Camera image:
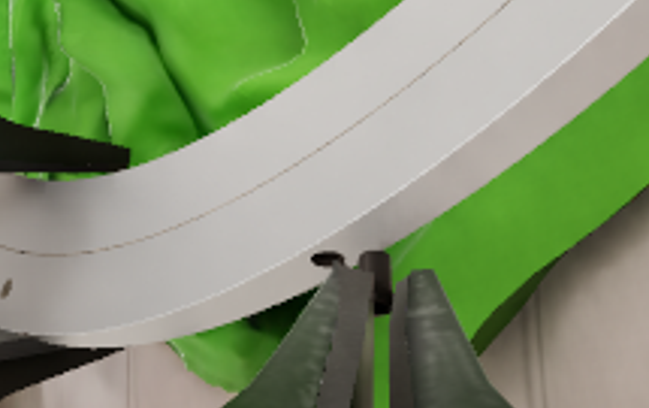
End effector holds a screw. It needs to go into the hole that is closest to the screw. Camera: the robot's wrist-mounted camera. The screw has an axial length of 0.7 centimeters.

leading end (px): [374, 259]
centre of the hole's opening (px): [328, 259]
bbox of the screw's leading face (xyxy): [357, 249, 390, 268]
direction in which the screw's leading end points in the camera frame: [-0.02, -0.75, 0.67]
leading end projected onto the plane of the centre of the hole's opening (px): [374, 246]
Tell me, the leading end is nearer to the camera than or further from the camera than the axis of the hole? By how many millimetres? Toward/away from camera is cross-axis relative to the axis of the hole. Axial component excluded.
3.6 mm nearer
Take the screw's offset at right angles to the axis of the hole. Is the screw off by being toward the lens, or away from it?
Toward the lens, 3.6 mm.
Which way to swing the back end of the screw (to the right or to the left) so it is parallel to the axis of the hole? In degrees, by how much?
1° left
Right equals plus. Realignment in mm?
-5.8 mm
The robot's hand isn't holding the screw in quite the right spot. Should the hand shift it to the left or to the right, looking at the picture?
It should shift it to the left.
